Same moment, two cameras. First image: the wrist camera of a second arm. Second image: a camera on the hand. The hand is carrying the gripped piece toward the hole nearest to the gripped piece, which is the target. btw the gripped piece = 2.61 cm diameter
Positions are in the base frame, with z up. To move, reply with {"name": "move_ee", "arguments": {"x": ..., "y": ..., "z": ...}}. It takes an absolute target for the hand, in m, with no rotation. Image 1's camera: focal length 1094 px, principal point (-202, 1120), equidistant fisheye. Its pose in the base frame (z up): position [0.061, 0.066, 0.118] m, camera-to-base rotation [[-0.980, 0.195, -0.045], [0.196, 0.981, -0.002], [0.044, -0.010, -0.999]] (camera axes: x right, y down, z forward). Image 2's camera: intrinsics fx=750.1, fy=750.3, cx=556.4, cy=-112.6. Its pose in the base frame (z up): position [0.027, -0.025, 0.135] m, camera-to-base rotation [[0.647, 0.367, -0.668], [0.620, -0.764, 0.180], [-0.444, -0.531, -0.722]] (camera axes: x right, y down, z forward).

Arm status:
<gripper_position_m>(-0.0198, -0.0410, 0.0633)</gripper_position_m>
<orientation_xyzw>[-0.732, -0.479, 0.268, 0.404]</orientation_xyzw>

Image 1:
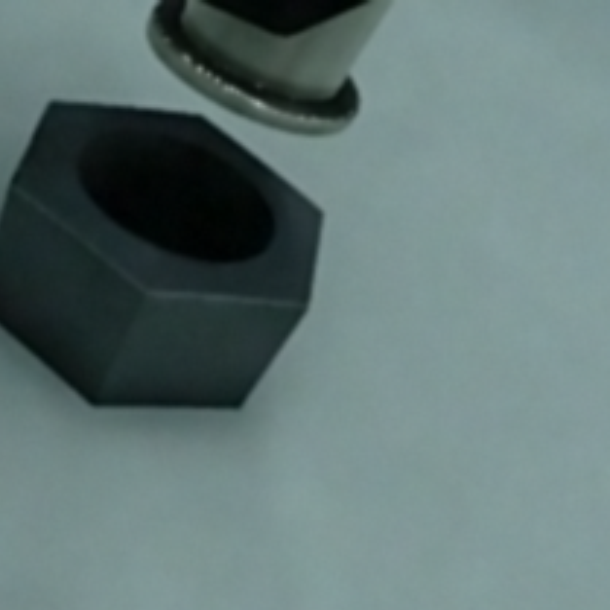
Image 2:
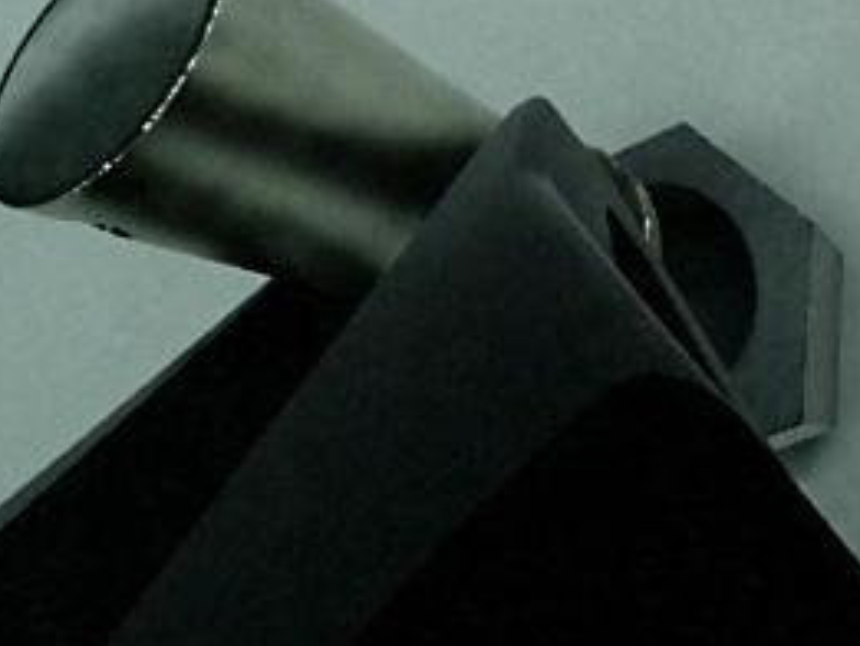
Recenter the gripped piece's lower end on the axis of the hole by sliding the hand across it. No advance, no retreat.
{"name": "move_ee", "arguments": {"x": -0.0158, "y": -0.0379, "z": 0.0633}}
